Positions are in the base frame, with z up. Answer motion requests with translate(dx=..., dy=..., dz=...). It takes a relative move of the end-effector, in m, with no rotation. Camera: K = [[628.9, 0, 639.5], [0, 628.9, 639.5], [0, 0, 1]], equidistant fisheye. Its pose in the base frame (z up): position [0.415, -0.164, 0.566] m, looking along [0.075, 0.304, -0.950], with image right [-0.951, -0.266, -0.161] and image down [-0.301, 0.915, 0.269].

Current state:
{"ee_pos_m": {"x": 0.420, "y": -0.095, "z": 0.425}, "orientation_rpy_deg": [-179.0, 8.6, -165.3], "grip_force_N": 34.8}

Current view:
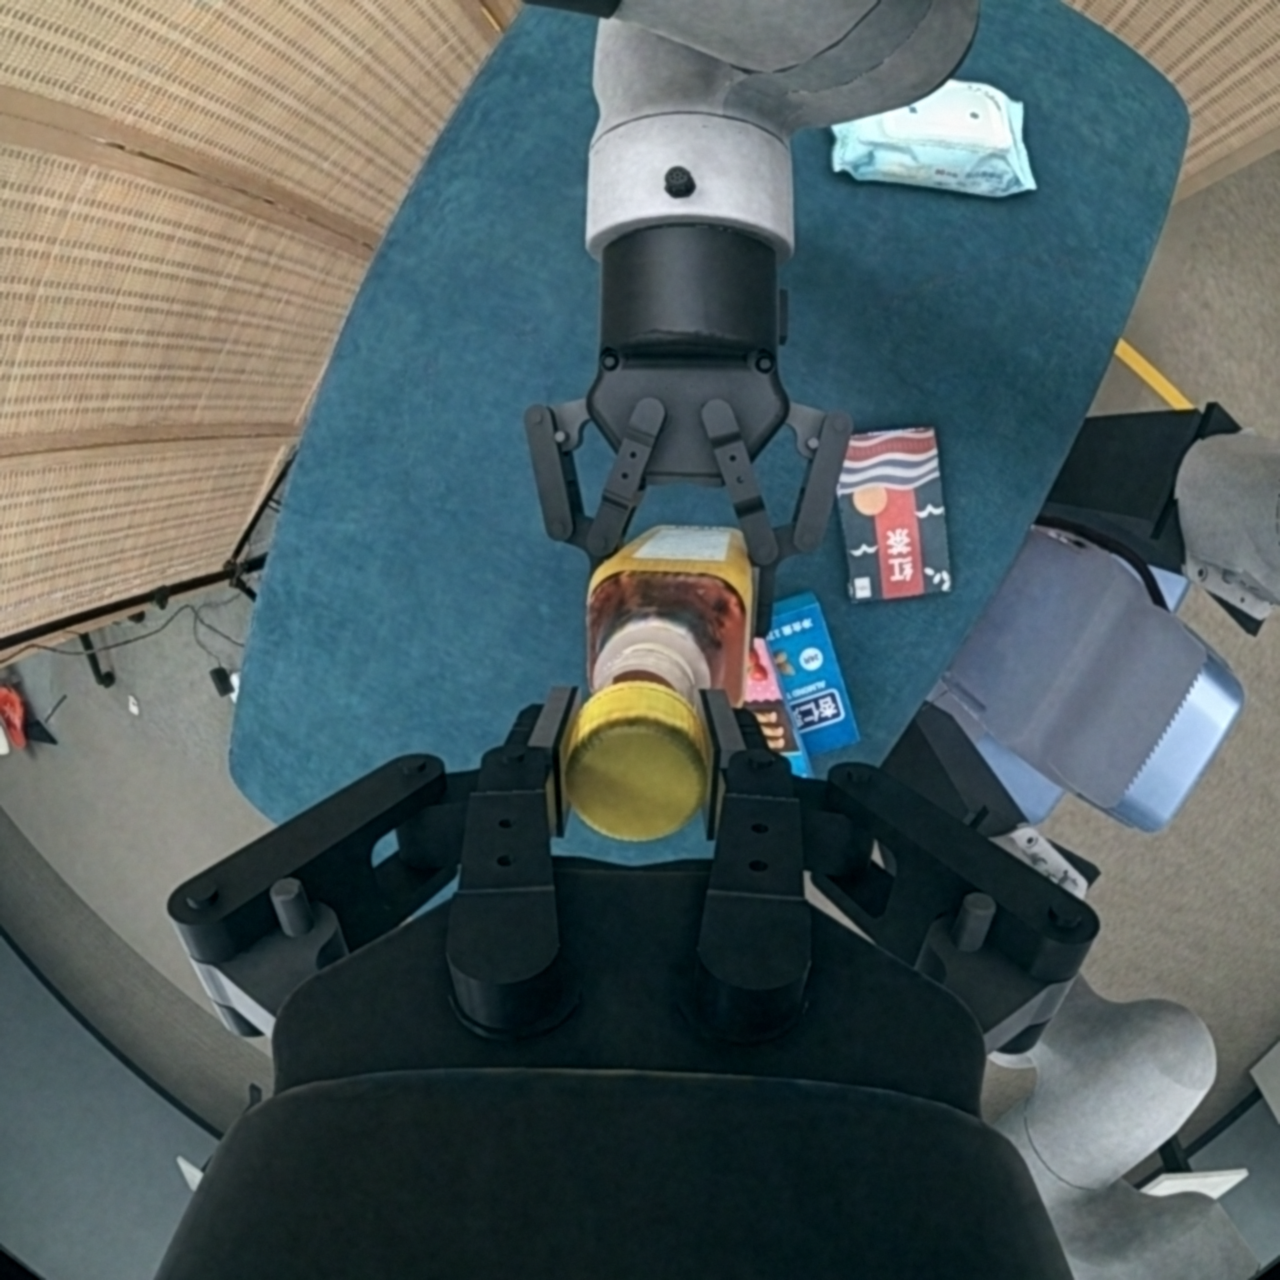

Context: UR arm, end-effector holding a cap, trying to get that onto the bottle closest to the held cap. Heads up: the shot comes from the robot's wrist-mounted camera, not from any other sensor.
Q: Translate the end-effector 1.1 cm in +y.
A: translate(dx=0.000, dy=0.011, dz=0.000)
